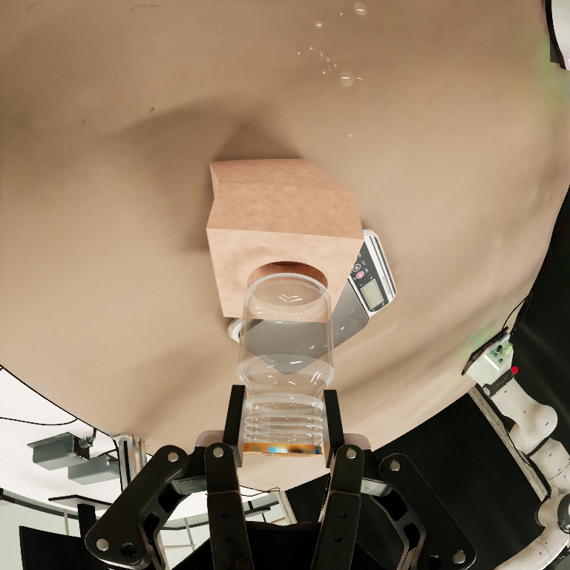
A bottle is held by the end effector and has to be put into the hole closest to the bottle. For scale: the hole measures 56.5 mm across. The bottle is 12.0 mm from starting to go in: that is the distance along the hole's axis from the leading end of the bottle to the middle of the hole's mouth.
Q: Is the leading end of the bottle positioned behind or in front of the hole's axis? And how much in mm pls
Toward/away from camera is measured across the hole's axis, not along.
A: In front, 7.1 mm
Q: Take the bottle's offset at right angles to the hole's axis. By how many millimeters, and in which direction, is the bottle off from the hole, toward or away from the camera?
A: 7.1 mm toward the camera
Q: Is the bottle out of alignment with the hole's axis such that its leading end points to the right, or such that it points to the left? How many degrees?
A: Right, 1°
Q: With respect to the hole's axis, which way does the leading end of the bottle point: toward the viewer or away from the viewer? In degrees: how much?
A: Away, 3°
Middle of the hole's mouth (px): (287, 286)
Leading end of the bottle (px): (288, 295)
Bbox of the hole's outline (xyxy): [246, 261, 327, 306]
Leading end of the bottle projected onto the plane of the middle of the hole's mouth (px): (288, 280)
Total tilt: 3°
